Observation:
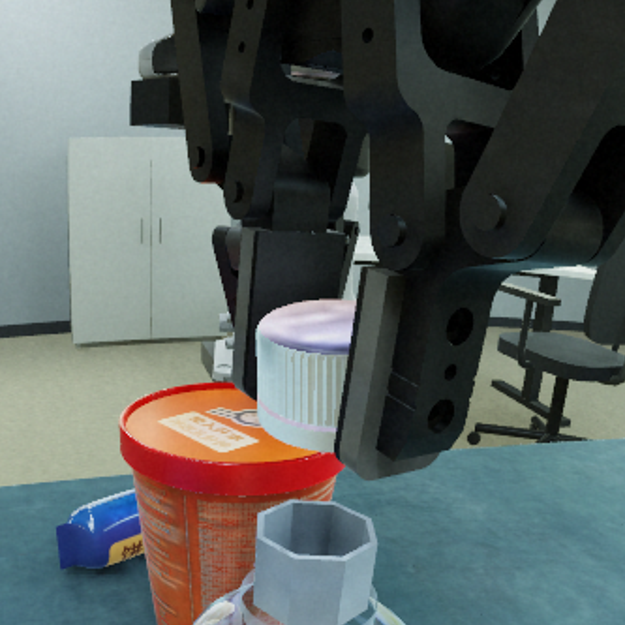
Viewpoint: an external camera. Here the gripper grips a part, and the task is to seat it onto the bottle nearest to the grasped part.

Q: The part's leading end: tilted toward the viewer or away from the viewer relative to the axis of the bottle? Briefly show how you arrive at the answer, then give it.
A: Leading end at (335, 413)
20 mm back along its center line: (337, 323)
If it were straight, that would be at (343, 319)
The difference has a component of 2.9 px toward the viewer
At about 1.04 px/mm, that's 2.9 / 1.04 = 2.8 mm
Its tail end leans asin(2.8 / 20) = 8° that way, so its leading end points away from the viewer
Final answer: away

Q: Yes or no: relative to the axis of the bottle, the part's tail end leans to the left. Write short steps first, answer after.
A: Leading end at (335, 413)
20 mm back along its center line: (337, 323)
If it were straight, that would be at (343, 319)
The difference has a component of 6.1 px to the left
At about 5.1 px/mm, that's 6.1 / 5.1 = 1.2 mm
Its tail end leans asin(1.2 / 20) = 3° that way, so its leading end points to the right
Final answer: yes

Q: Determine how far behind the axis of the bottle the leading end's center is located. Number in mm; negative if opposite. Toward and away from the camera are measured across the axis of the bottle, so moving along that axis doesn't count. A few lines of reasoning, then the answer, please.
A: Leading end at (335, 413), bottle at (316, 528)
Gap along the axis ≈ 23.1 mm
Pushed straight on, it lands at (325, 512)
Its miss has a component of 16.8 px away from the viewer
Scale that way ≈ 2.2 px/mm
Offset = 16.8 / 2.2 = 7.6 mm
Final answer: 7.6
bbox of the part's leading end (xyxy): [258, 381, 413, 453]
